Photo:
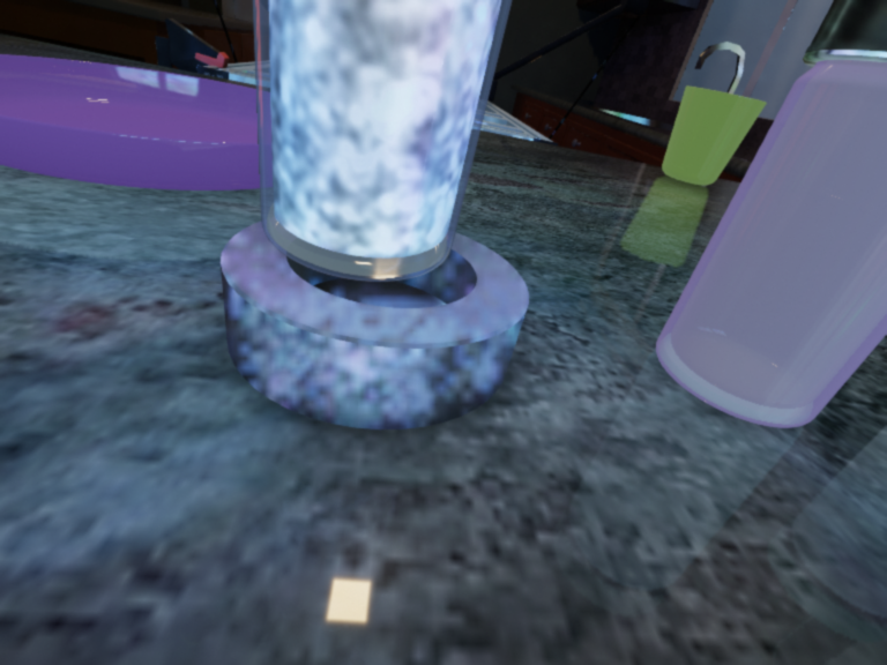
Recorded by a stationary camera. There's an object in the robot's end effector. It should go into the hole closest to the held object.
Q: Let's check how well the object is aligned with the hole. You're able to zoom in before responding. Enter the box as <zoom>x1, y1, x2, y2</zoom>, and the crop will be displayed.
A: <zoom>40, 10, 460, 430</zoom>
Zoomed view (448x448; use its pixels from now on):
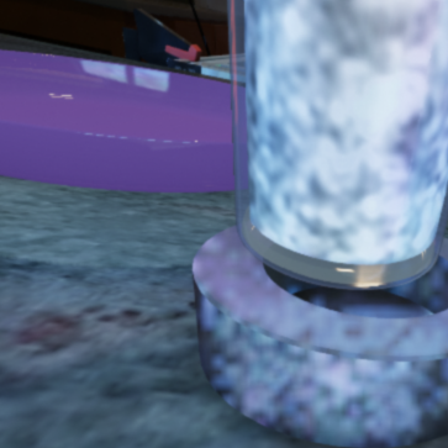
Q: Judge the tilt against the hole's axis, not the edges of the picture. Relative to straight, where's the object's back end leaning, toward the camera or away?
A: It's leaning toward the camera.
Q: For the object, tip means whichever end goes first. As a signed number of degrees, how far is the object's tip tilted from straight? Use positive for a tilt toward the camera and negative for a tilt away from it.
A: -5°
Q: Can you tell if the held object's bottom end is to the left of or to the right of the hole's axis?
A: left
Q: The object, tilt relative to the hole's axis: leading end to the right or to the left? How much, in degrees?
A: 1° left
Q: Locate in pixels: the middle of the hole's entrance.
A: (368, 267)
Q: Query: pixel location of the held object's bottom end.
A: (341, 243)
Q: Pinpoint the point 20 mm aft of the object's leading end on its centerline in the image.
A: (351, 150)
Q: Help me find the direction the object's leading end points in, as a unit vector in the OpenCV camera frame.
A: [-0.21, 0.78, 0.59]
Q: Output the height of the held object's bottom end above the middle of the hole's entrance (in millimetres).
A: 4
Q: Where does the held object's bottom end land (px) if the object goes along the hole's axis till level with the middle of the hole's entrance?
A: (340, 260)
